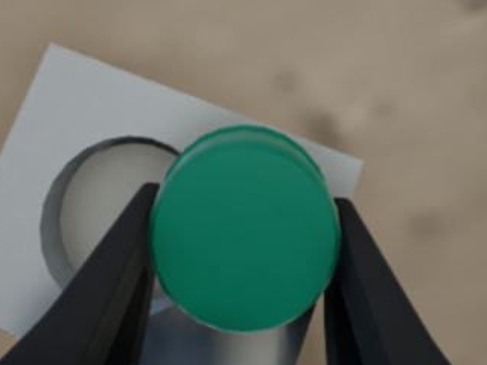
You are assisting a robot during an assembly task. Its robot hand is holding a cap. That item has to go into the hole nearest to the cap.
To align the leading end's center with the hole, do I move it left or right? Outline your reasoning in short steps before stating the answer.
Leading end at (244,209), hole at (127,225)
Gap along the axis ≈ 8.4 mm
Pushed straight in, it lands at (245,203)
Its miss has a component of 117.3 px right
Scale that way ≈ 4.22 px/mm
Offset = 117.3 / 4.22 = 27.8 mm
Answer: left

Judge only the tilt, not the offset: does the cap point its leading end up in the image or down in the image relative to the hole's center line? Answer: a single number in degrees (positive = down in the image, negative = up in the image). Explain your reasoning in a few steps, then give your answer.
Leading end at (244,209)
10 mm back along its center line: (244,223)
If it were straight, that would be at (243,216)
The difference has a component of 6.9 px down in the image
At about 5.3 px/mm, that's 6.9 / 5.3 = 1.3 mm
Its rear end leans asin(1.3 / 10) = 7° that way, so its leading end points up in the image
Answer: -7

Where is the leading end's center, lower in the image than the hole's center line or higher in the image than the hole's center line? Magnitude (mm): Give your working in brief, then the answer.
Leading end at (244,209), hole at (127,225)
Gap along the axis ≈ 8.4 mm
Pushed straight in, it lands at (245,203)
Its miss has a component of 21.9 px up in the image
Scale that way ≈ 4.39 px/mm
Offset = 21.9 / 4.39 = 5.0 mm
Answer: higher, 5.0 mm

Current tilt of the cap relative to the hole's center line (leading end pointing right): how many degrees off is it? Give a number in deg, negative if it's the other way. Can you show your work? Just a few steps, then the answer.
Leading end at (244,209)
10 mm back along its center line: (244,223)
If it were straight, that would be at (243,216)
The difference has a component of 0.8 px right
At about 5.11 px/mm, that's 0.8 / 5.11 = 0.2 mm
Its rear end leans asin(0.2 / 10) = 1° that way, so its leading end points left
Answer: -1

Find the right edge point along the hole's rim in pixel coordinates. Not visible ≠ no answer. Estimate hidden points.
(215,225)

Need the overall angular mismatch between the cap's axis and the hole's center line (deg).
8°
